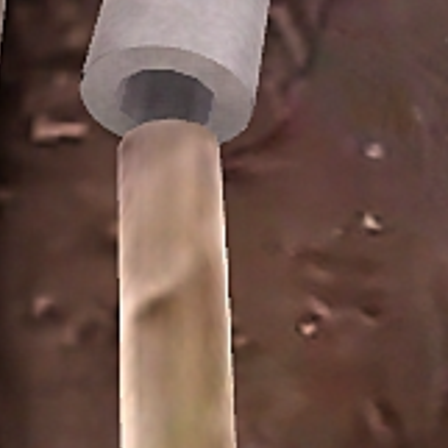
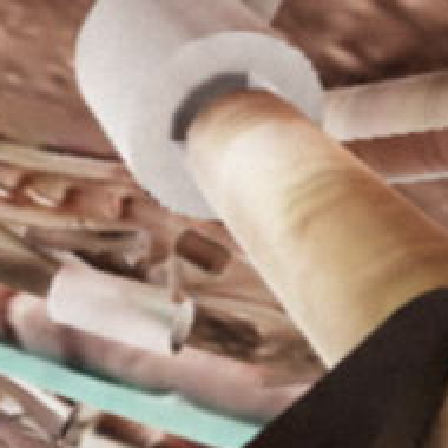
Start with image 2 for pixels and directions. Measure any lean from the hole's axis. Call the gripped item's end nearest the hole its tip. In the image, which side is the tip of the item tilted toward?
Right
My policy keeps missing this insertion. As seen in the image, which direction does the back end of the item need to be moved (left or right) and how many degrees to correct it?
Right, 6 degrees
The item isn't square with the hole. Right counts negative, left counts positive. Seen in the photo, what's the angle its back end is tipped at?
6°
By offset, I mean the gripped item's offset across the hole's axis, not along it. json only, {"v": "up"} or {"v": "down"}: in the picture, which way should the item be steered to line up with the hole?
{"v": "down"}
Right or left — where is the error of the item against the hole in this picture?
Left
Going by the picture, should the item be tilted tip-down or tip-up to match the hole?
tip-up
